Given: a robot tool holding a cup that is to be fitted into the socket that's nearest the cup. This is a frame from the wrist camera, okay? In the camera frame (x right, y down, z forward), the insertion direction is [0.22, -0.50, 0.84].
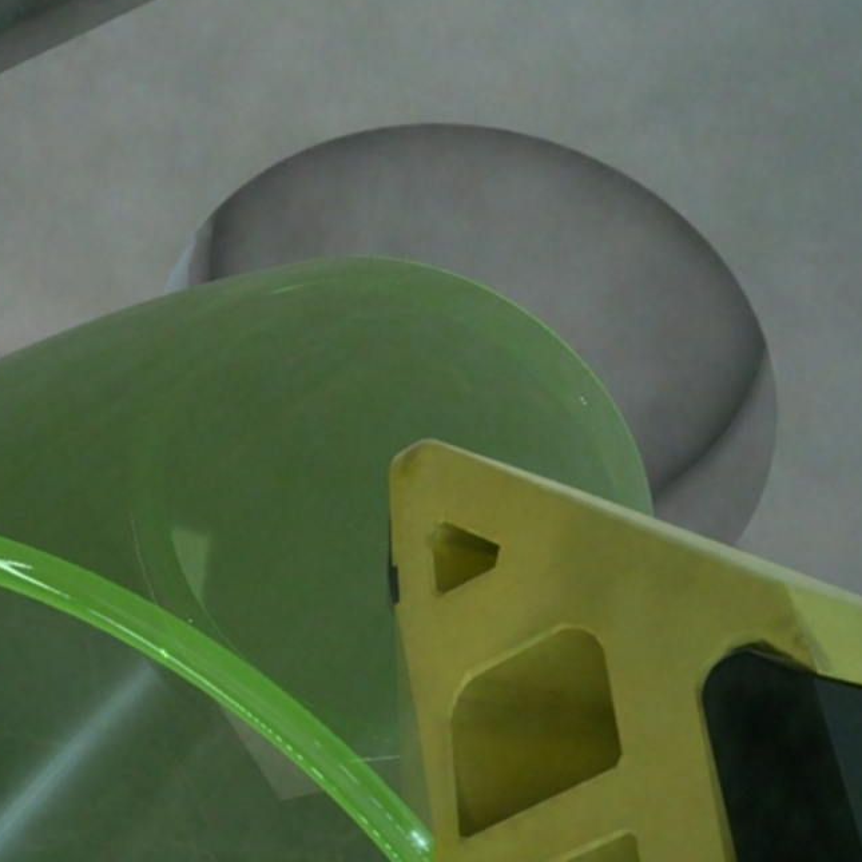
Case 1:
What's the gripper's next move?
Swing the cup's tail end 10° right and 8° away from the camera, pivoting on its leading end. Move the cup 4.4 mm right and 6.2 mm toward the camera. Then slide it straight in.
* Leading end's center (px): (384, 512)
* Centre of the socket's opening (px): (450, 415)
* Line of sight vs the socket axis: 33°
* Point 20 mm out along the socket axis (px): (424, 514)
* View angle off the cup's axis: 31°
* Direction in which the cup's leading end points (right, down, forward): [0.36, -0.33, 0.87]
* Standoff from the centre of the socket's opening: 13.4 mm
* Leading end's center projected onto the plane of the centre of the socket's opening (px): (403, 447)
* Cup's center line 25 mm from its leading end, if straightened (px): (341, 656)
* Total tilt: 13°
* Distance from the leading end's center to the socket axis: 7.6 mm
